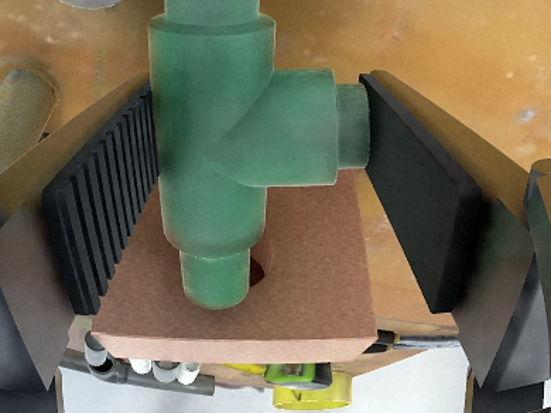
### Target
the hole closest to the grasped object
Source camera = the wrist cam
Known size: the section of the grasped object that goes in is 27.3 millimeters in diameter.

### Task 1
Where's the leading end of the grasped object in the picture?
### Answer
[216, 286]
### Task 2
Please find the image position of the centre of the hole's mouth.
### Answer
[228, 250]
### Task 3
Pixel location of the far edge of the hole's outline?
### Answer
[228, 211]
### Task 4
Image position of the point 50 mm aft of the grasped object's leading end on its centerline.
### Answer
[210, 139]
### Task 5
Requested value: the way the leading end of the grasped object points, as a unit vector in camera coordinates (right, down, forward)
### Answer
[-0.04, 0.86, 0.50]
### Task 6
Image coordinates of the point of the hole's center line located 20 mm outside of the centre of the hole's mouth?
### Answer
[229, 220]
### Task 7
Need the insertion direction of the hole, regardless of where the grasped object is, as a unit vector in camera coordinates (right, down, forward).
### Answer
[-0.09, 0.61, 0.78]
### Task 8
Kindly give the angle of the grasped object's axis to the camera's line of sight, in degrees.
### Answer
43 deg
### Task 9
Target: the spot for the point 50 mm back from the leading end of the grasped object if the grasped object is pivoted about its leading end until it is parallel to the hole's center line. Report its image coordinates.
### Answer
[212, 197]
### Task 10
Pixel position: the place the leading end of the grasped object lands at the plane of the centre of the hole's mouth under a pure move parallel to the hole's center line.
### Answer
[216, 292]
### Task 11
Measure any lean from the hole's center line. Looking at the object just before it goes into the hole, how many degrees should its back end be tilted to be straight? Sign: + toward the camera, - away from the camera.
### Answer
+22°
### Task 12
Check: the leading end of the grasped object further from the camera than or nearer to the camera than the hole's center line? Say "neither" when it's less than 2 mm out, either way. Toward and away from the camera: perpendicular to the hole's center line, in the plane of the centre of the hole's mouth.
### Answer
nearer
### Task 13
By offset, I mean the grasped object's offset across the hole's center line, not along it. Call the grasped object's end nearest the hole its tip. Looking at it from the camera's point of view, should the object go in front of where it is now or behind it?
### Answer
behind
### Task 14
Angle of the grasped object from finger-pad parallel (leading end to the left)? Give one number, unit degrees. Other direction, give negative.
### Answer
2
